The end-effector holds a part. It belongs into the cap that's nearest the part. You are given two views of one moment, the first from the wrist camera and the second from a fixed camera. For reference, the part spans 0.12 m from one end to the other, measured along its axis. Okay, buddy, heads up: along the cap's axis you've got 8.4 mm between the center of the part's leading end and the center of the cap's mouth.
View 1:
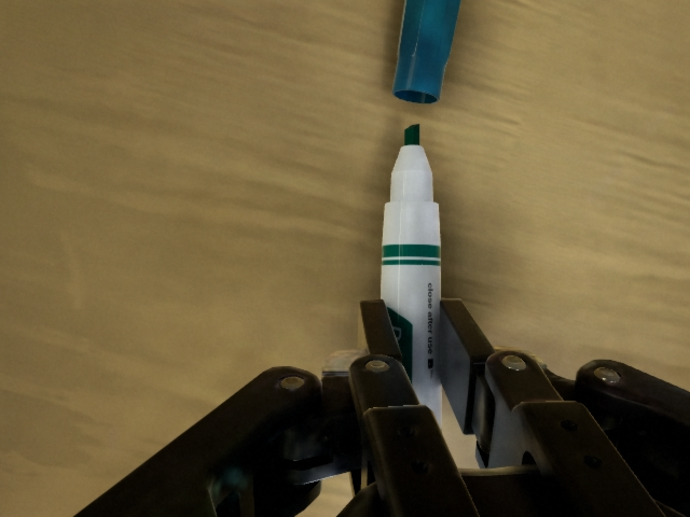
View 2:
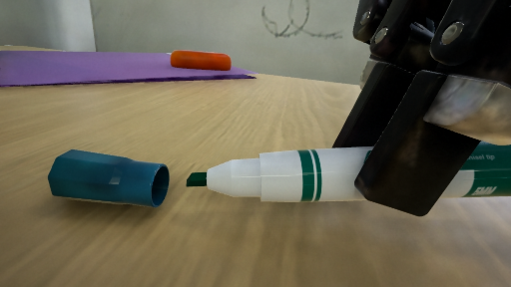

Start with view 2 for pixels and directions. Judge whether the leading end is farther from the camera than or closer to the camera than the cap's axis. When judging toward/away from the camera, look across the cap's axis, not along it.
closer
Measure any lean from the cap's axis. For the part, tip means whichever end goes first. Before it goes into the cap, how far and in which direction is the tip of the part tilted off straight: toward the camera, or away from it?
4° toward the camera
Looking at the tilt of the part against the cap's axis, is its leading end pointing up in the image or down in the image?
down
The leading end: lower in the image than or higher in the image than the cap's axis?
higher
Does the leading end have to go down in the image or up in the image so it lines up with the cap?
down
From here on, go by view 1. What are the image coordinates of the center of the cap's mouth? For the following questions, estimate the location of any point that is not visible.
[415, 96]
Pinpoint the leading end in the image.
[413, 123]
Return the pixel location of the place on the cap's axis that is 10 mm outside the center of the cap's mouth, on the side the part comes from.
[409, 129]
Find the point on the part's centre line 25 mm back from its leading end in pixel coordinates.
[412, 206]
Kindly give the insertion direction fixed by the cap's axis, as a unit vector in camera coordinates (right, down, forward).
[0.17, -0.99, -0.03]
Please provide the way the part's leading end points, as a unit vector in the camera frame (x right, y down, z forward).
[0.02, -1.00, 0.06]
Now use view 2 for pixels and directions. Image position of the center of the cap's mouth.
[160, 185]
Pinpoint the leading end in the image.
[185, 181]
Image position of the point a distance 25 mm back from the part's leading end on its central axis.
[261, 178]
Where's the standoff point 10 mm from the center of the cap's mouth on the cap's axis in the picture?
[189, 189]
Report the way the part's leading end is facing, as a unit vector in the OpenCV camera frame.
[-1.00, 0.03, -0.03]
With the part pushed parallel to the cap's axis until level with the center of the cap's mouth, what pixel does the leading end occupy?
[160, 178]
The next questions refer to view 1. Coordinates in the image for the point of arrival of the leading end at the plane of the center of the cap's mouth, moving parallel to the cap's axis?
[418, 95]
